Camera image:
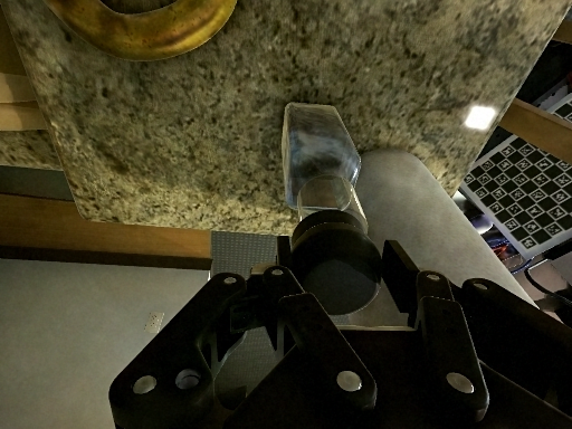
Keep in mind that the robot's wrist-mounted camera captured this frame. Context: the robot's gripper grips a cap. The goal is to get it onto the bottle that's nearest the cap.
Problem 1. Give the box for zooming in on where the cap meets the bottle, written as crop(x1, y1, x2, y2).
crop(260, 190, 420, 350)
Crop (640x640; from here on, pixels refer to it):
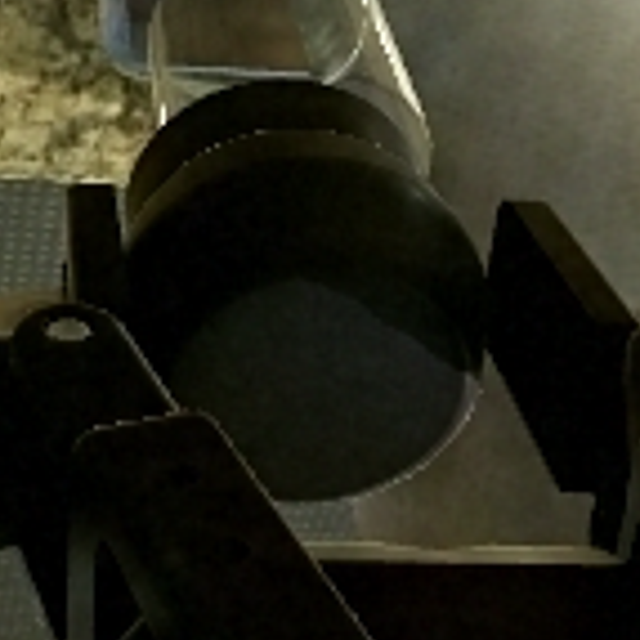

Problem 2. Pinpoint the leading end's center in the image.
[271, 207]

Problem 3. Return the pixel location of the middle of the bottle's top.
[299, 180]

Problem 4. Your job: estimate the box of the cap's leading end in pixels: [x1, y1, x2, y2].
[123, 77, 420, 322]

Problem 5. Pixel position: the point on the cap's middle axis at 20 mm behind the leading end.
[289, 285]

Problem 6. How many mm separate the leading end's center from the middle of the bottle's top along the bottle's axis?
5 mm

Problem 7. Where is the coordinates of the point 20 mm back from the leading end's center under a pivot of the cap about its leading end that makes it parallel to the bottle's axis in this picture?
[292, 303]

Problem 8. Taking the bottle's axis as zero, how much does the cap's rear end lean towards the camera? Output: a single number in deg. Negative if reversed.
10

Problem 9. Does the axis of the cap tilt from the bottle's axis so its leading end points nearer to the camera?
No
